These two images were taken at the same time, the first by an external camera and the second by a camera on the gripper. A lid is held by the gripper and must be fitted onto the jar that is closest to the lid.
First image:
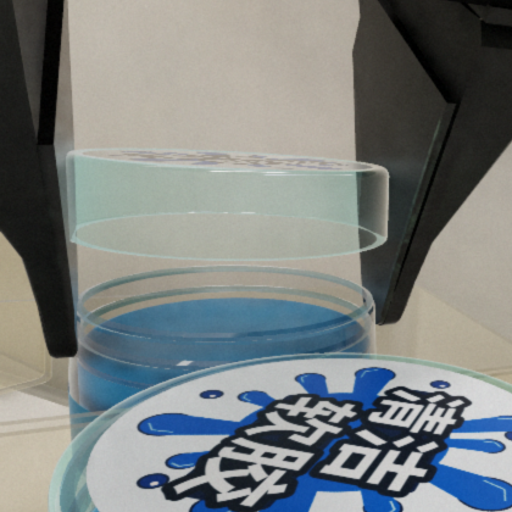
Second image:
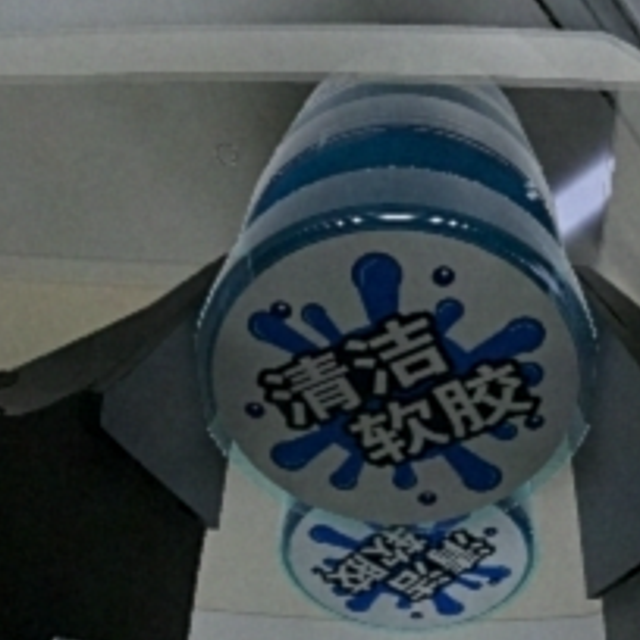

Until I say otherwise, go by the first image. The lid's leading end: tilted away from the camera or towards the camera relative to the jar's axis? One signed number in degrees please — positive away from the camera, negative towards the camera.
-1

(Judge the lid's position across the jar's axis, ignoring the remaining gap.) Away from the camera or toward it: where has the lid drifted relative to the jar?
Toward it

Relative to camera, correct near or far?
Far
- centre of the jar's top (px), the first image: (233, 293)
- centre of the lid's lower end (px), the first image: (235, 232)
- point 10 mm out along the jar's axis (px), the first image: (233, 249)
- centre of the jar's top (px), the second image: (400, 288)
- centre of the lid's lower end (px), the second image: (397, 344)
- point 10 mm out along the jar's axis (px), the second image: (398, 315)
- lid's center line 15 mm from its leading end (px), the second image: (395, 395)
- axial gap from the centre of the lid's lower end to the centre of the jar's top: 14 mm
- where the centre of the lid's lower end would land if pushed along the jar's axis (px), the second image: (400, 302)
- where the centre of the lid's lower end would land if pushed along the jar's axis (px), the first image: (235, 296)
